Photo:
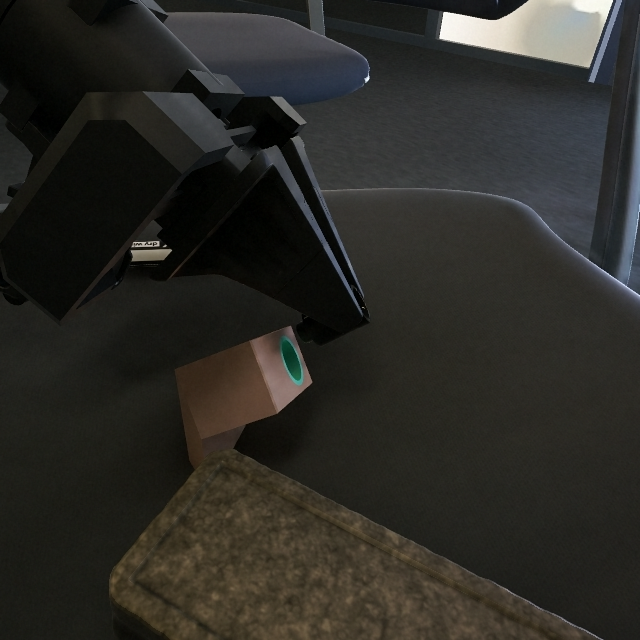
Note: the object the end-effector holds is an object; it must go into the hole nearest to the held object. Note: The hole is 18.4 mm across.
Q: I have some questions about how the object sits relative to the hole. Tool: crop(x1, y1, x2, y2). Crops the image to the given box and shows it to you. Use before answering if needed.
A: crop(260, 280, 390, 410)
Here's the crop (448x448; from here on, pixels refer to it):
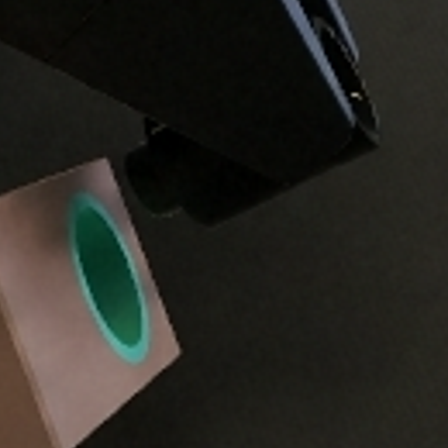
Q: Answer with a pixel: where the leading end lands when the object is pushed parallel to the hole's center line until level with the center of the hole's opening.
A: (94, 203)
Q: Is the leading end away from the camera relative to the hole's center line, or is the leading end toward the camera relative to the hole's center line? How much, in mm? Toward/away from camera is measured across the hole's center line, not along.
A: away, 4.3 mm
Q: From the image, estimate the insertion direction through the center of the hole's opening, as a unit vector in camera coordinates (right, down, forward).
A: [-0.91, 0.34, 0.24]
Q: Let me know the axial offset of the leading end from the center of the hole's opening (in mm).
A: 6.7 mm
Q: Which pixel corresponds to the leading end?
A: (142, 185)
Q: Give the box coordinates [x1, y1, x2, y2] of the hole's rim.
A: [75, 206, 142, 347]
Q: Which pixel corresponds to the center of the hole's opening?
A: (109, 276)
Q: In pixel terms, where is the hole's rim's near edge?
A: (87, 286)
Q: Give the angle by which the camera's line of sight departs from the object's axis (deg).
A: 73°
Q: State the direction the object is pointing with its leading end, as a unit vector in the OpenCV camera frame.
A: [-0.86, 0.44, 0.26]
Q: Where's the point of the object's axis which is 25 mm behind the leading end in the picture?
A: (317, 96)
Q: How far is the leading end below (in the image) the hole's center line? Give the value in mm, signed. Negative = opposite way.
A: -9.2
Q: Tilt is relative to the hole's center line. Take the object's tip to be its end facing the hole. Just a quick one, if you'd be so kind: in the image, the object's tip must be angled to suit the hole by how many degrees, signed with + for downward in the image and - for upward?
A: -6°
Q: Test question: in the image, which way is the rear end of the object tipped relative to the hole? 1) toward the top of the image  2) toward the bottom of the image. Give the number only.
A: 1
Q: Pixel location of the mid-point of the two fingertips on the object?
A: (335, 121)
